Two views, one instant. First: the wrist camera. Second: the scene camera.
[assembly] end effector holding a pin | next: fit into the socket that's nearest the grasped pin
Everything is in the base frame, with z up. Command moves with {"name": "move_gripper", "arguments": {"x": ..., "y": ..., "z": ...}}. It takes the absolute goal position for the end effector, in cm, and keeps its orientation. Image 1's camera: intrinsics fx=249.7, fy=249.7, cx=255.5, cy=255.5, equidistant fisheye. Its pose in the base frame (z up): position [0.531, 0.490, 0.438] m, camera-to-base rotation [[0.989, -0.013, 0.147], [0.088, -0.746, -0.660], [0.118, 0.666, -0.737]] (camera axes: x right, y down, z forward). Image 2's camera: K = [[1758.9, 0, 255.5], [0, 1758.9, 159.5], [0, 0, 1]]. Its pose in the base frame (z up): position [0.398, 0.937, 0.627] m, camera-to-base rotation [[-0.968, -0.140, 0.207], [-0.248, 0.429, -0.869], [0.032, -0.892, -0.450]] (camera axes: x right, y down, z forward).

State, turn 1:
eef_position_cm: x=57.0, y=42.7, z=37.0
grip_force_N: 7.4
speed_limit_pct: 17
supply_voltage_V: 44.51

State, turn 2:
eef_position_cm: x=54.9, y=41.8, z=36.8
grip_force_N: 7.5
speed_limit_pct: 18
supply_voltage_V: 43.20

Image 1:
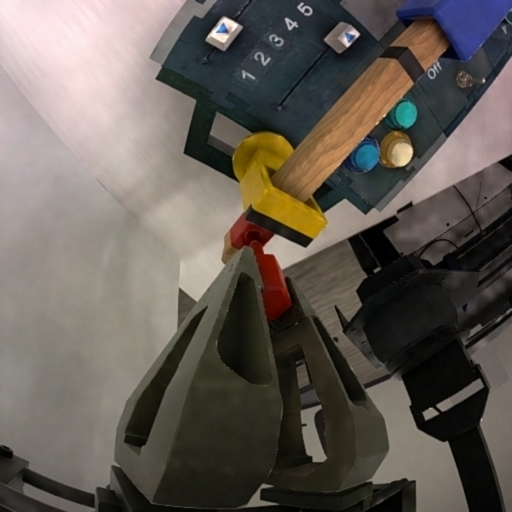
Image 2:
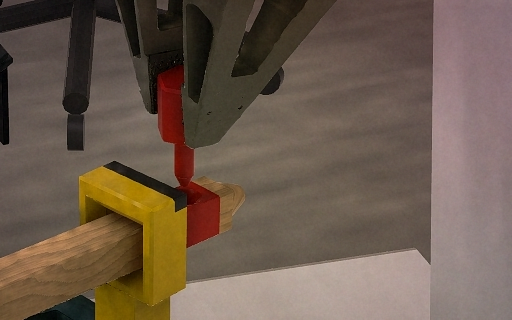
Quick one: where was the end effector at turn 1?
x=57.0, y=42.7, z=37.0

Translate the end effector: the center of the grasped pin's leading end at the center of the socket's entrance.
{"name": "move_gripper", "arguments": {"x": 55.0, "y": 41.5, "z": 36.2}}

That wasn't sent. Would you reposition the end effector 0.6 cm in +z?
{"name": "move_gripper", "arguments": {"x": 54.9, "y": 41.8, "z": 37.4}}
